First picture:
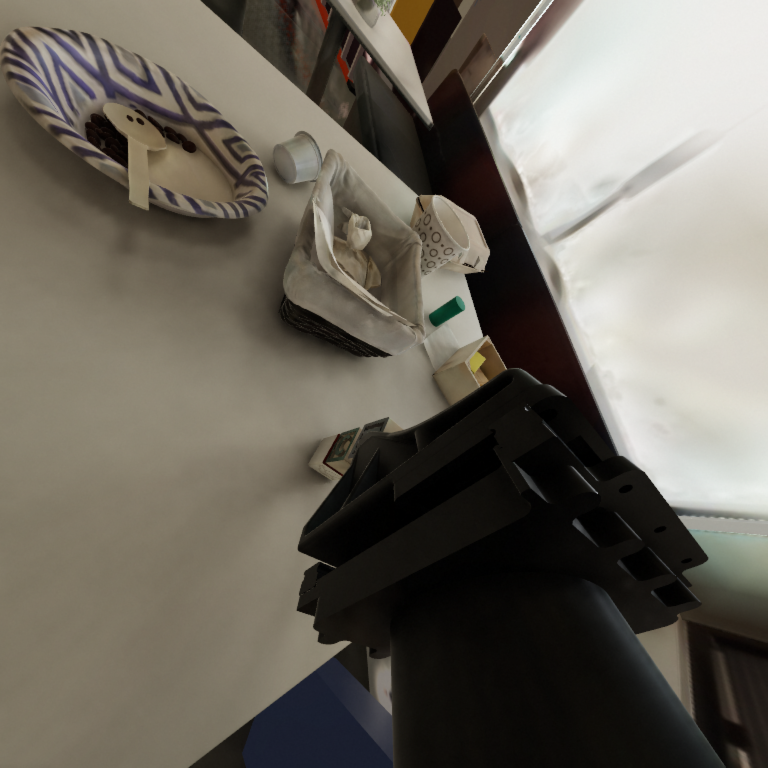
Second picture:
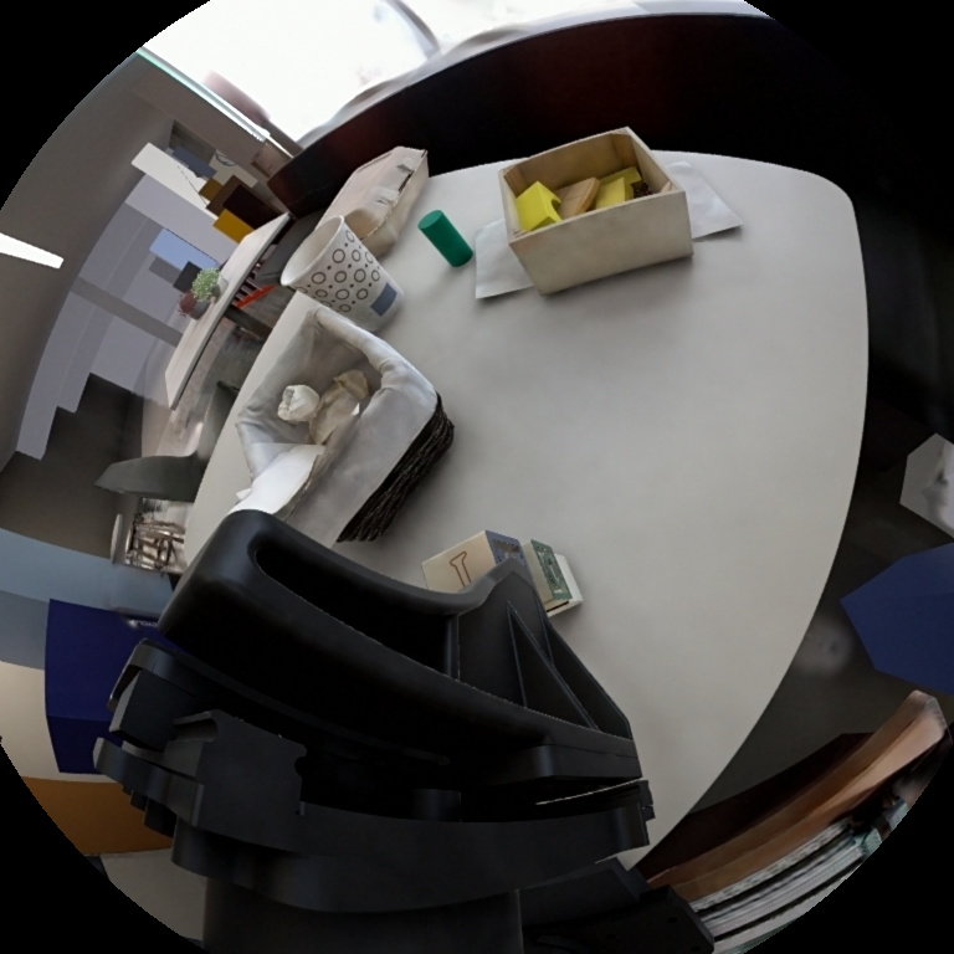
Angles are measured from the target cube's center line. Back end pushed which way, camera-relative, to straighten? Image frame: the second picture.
Toward the camera.
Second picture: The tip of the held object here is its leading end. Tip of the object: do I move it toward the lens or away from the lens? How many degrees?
Away from the lens, 2°
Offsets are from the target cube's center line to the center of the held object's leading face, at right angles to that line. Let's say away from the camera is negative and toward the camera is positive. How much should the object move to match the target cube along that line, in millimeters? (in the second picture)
+1.2 mm
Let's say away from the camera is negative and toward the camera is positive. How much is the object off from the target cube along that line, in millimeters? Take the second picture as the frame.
-1.2 mm
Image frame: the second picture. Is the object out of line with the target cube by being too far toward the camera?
No
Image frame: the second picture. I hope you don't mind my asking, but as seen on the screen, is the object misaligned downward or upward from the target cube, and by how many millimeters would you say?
Downward, 2.1 mm
